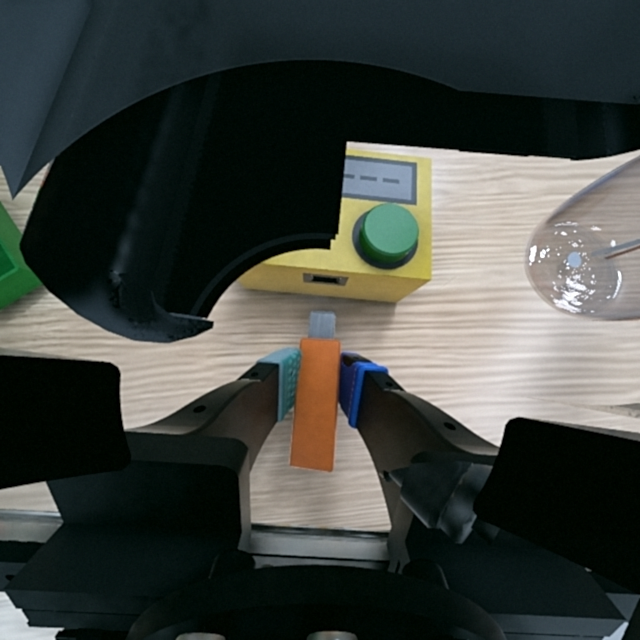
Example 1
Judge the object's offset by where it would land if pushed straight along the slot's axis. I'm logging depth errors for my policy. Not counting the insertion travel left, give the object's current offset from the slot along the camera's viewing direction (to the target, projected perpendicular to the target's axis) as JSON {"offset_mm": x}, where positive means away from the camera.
{"offset_mm": -4.5}
